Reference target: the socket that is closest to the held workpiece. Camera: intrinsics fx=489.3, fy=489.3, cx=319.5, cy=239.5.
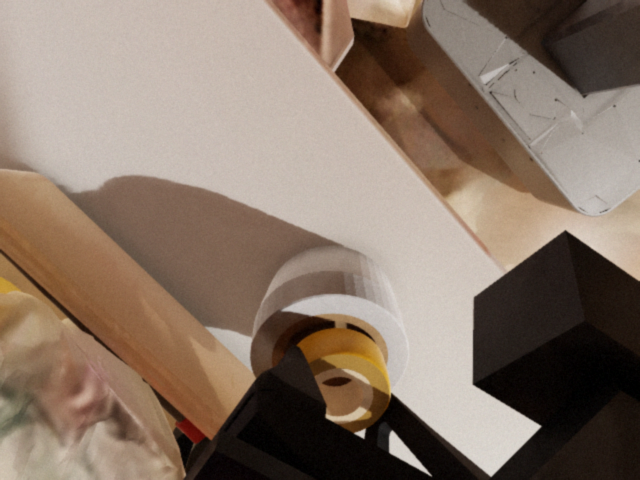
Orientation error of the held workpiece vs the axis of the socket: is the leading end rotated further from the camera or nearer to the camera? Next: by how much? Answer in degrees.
7° further
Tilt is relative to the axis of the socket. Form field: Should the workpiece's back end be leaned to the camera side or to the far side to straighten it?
The back end should be leaned 7° to the far side.
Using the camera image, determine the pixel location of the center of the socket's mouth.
(330, 359)
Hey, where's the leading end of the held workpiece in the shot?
(335, 368)
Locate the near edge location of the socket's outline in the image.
(326, 321)
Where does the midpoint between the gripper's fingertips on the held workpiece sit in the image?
(334, 379)
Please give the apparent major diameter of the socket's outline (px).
98
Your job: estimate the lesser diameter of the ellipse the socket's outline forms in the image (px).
73
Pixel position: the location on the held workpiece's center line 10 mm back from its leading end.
(337, 383)
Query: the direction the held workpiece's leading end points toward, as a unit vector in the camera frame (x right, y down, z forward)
[-0.04, -0.39, 0.92]
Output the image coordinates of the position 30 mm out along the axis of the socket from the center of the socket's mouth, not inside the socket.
(333, 413)
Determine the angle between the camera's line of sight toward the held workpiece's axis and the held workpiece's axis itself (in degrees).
38
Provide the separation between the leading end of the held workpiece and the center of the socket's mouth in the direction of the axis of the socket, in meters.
0.005
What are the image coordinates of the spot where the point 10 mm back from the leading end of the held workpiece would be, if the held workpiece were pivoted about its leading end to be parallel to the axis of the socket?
(337, 385)
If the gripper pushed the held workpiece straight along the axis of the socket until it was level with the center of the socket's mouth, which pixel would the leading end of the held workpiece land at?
(334, 359)
